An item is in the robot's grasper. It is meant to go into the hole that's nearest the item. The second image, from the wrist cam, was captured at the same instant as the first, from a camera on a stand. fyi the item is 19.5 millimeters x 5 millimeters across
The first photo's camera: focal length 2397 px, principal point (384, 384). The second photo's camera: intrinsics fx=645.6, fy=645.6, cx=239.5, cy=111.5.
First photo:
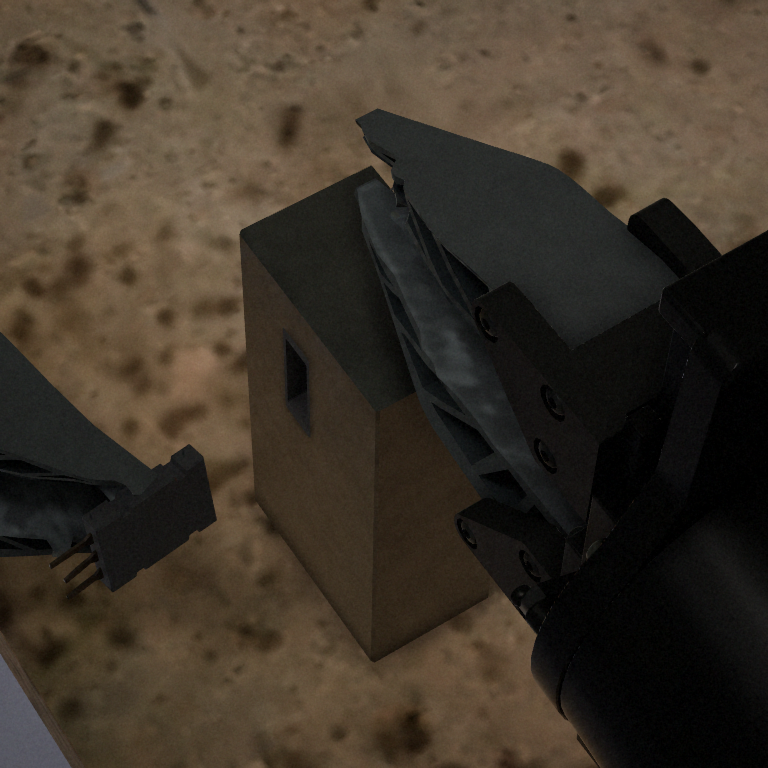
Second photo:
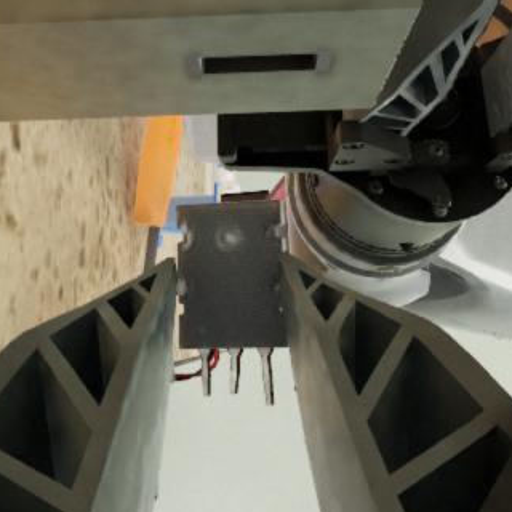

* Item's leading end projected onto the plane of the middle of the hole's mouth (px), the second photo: (227, 77)
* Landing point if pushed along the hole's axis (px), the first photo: (314, 423)
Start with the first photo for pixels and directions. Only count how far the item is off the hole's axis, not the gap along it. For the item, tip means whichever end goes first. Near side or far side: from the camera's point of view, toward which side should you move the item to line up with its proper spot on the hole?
Near side
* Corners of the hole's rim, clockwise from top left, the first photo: (285, 337), (306, 365), (307, 428), (287, 401)
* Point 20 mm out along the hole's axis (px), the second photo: (262, 166)
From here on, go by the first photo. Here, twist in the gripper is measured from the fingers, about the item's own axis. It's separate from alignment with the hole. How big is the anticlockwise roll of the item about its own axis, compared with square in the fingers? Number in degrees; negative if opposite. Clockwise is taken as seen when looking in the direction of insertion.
12
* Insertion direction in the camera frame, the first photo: [0.84, -0.44, 0.31]
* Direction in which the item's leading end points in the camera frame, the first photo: [0.76, -0.53, 0.38]
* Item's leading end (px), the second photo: (229, 202)
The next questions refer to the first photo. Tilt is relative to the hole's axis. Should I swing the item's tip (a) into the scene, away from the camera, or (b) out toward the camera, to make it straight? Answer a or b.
b
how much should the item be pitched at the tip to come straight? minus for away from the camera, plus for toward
+4°
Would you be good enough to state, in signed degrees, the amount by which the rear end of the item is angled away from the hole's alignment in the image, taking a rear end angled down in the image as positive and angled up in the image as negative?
+6°
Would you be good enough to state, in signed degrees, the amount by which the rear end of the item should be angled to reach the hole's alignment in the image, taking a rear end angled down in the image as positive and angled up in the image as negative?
-6°
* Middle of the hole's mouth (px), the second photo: (258, 64)
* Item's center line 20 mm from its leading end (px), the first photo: (120, 539)
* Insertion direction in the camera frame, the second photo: [-0.03, -0.94, 0.33]
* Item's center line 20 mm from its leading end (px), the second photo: (234, 314)
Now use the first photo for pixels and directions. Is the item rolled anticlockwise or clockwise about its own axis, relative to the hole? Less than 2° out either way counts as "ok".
Anticlockwise
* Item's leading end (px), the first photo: (203, 482)
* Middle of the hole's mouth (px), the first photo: (296, 383)
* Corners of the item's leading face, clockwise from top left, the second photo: (175, 204), (280, 199), (283, 200), (183, 206)
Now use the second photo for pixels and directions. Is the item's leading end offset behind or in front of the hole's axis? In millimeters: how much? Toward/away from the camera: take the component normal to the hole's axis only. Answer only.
6 mm behind
